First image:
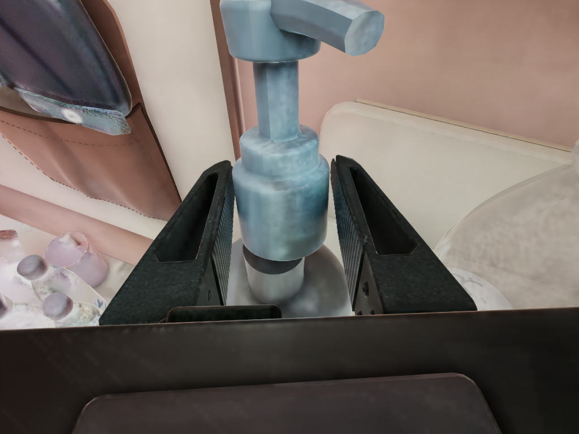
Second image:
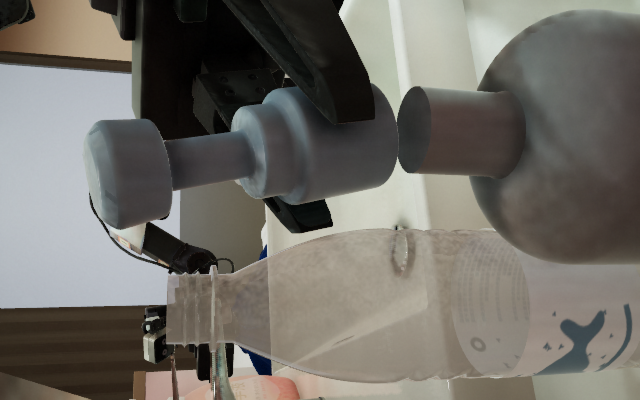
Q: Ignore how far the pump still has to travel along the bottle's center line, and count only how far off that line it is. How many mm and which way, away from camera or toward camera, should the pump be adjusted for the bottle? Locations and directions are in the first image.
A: 1.6 mm away from the camera.
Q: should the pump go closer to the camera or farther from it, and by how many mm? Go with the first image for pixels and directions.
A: farther from the camera, 1.6 mm
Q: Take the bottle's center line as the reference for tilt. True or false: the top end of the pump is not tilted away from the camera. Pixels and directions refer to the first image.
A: False
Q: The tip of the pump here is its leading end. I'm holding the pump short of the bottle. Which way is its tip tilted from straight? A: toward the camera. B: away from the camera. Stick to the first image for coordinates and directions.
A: A
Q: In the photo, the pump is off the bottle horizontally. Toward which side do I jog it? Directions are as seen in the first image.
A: The left side
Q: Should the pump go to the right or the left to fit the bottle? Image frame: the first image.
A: It should go to the left.
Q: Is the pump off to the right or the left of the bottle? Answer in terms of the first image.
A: It's off to the right.
